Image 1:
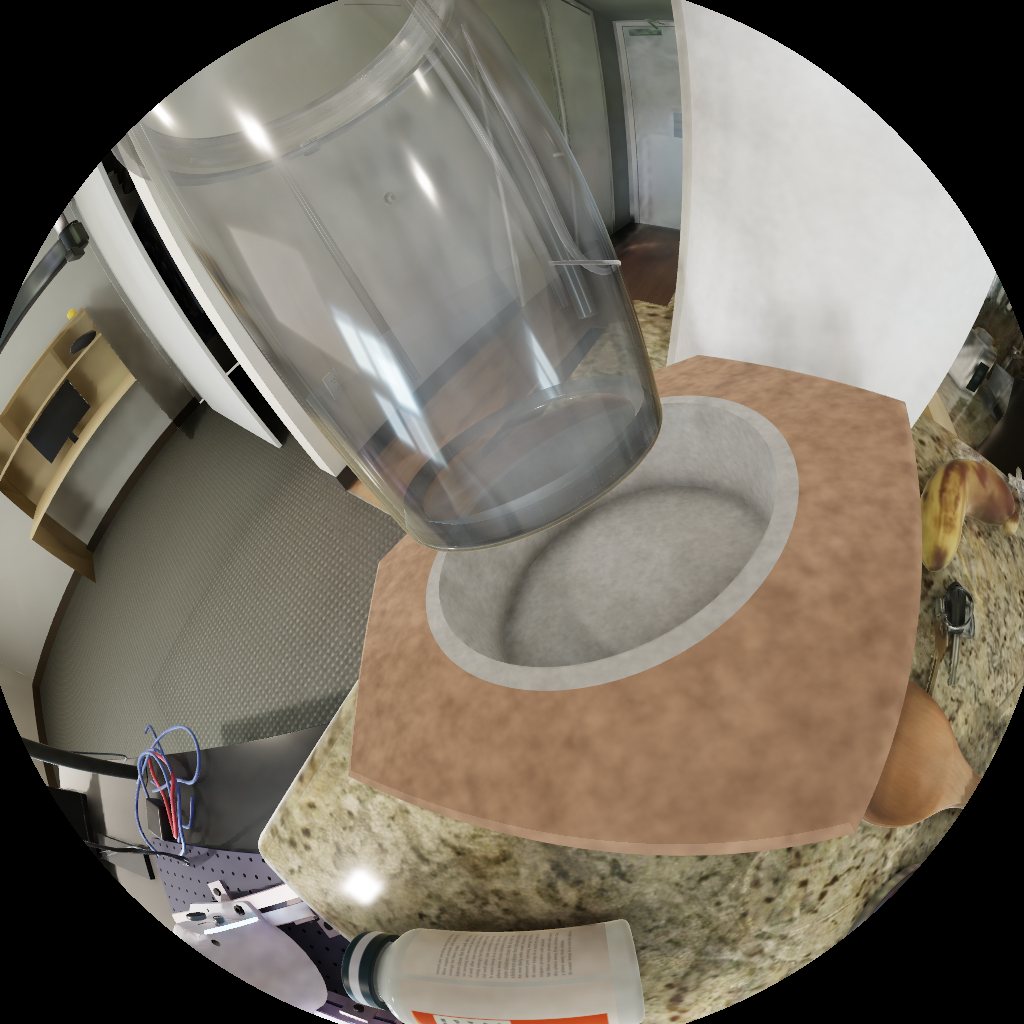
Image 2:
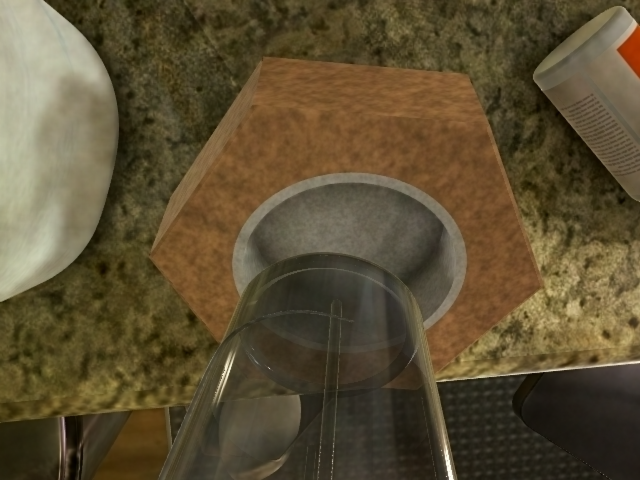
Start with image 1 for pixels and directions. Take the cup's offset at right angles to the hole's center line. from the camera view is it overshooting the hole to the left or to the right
to the left
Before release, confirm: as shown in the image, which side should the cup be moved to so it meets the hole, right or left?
Right
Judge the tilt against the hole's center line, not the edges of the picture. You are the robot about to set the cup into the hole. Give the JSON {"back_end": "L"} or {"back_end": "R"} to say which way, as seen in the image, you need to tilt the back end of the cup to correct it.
{"back_end": "L"}
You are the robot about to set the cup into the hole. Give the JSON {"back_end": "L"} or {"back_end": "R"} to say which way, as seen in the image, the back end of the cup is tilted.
{"back_end": "R"}
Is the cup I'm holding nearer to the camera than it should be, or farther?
It's farther than it should be.
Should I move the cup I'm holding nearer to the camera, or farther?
I should move it nearer.
